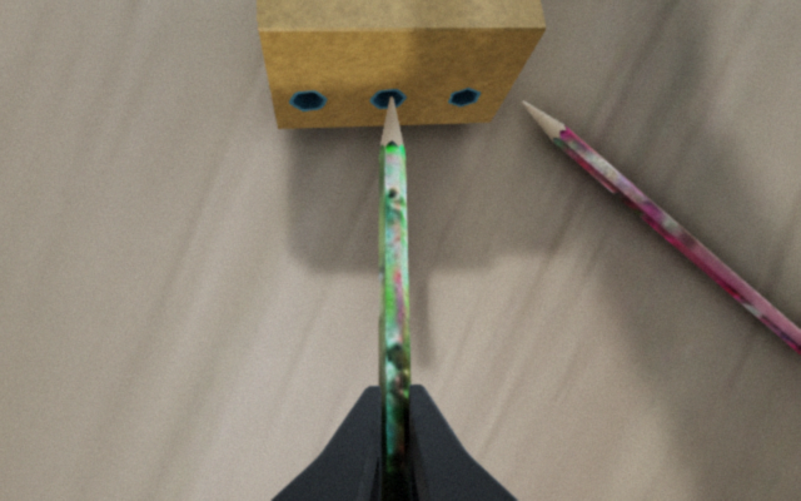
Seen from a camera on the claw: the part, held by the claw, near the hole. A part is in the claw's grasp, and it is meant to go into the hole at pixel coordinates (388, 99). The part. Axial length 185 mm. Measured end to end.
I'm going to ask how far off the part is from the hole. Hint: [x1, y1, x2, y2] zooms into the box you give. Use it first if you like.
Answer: [310, 30, 490, 210]
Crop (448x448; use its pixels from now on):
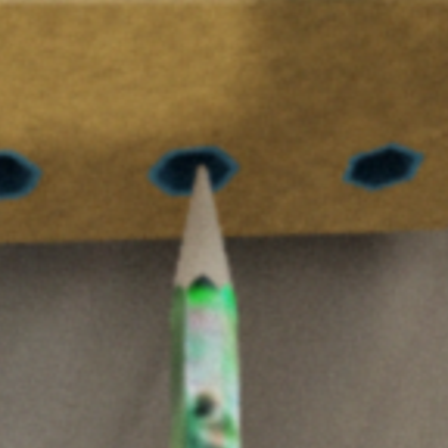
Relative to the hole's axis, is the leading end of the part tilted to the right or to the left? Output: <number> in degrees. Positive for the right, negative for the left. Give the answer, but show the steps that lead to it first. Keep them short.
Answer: Leading end at (201, 168)
30 mm back along its center line: (204, 383)
If it were straight, that would be at (228, 399)
The difference has a component of 22.4 px to the left
At about 8.86 px/mm, that's 22.4 / 8.86 = 2.5 mm
Its rear end leans asin(2.5 / 30) = 5° that way, so its leading end points to the right
=> +5
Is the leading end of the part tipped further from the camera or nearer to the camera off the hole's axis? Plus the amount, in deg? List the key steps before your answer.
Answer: If it were straight, the part would be seen about 58° from end-on
It's seen about 50° from end-on
Its rear end leans 58 - 50 = 8° nearer to the camera, so its leading end points further from the camera
=> 8° further
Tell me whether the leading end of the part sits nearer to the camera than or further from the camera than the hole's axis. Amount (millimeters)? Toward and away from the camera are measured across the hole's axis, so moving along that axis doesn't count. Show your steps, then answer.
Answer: Leading end at (201, 168), hole at (193, 172)
Gap along the axis ≈ 5.3 mm
Pushed straight in, it lands at (197, 129)
Its miss has a component of 41.5 px nearer to the camera
Scale that way ≈ 4.49 px/mm
Offset = 41.5 / 4.49 = 9.2 mm
=> 9.2 mm nearer
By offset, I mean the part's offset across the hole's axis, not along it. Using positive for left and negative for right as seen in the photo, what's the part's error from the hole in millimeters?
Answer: -1.0 mm
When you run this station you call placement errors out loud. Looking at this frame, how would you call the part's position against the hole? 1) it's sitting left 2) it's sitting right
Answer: 2
